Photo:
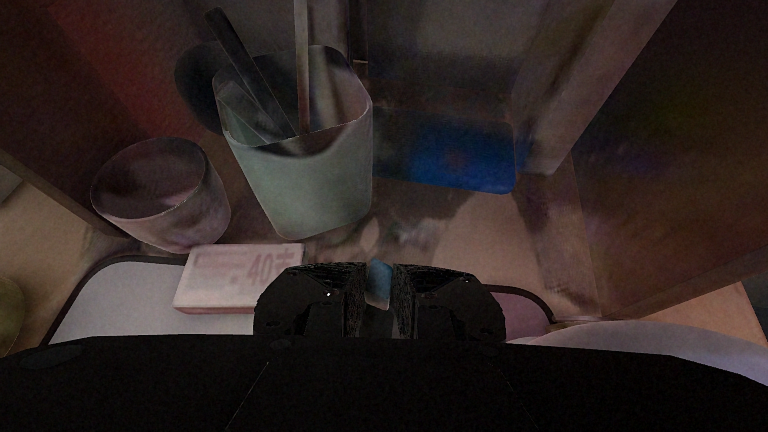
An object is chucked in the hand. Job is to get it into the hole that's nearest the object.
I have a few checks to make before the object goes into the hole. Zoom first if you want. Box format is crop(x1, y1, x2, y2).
crop(290, 230, 470, 410)
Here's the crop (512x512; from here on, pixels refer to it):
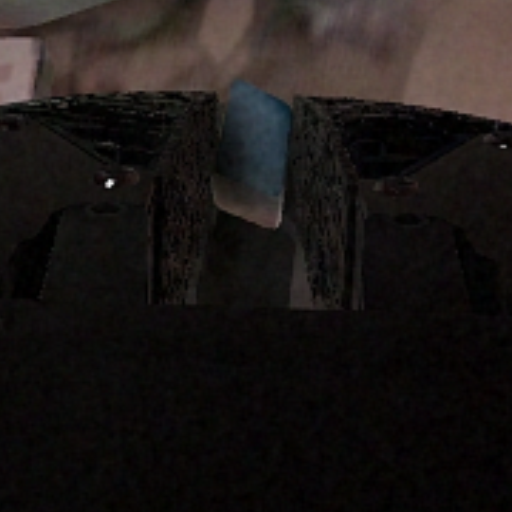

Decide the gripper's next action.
Tilt the object's back end 4° to the near side, pivoting on its lower end. Move the object 14.1 mm to the near side. Then slide it straight in.
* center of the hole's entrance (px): [250, 260]
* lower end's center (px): [254, 172]
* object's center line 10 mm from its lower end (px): [255, 149]
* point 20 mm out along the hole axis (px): [250, 229]
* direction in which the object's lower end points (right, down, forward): [-0.03, 0.59, 0.81]

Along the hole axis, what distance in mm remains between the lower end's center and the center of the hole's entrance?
Hard to tell when looking along the axis: roughly 0 to 17 mm. A side view would settle it.
